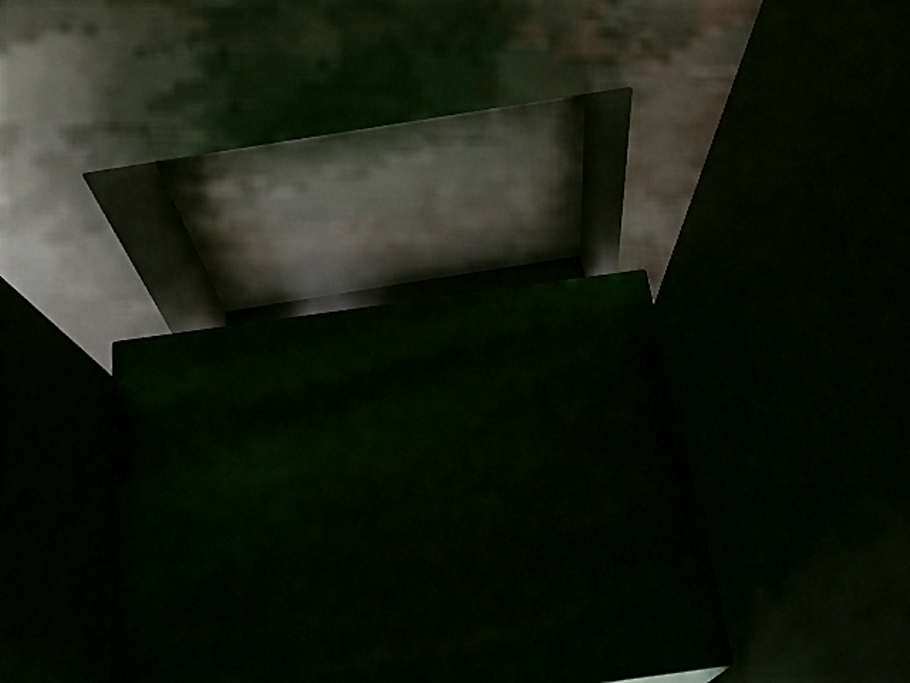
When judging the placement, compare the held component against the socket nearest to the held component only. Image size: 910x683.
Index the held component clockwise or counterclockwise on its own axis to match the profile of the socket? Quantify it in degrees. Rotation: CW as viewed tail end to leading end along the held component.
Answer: 0°
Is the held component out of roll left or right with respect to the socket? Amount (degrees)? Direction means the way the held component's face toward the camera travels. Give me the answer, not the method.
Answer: 0°
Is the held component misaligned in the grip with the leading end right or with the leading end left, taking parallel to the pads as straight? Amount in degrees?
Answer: 0°
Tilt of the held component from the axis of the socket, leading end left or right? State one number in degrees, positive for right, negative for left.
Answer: 1
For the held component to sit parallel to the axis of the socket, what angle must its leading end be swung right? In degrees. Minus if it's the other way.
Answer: -1
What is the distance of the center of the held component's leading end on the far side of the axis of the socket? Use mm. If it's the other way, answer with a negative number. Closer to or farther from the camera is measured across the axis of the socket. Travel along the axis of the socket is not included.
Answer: -0.2
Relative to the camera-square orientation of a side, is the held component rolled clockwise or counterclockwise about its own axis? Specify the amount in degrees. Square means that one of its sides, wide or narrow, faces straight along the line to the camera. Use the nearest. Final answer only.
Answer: Counterclockwise, 3°
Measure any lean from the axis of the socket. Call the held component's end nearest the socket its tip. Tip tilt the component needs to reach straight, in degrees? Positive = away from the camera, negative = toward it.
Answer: +8°
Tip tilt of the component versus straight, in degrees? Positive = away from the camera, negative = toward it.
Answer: -8°
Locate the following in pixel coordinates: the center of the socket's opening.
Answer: (393, 291)
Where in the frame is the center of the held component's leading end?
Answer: (405, 401)
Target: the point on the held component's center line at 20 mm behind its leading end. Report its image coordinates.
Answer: (432, 643)
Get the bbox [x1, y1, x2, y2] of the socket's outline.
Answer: [81, 86, 632, 433]
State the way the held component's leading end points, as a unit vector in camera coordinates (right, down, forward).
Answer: [-0.12, -0.91, 0.40]
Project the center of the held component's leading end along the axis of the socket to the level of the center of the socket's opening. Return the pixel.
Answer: (391, 290)
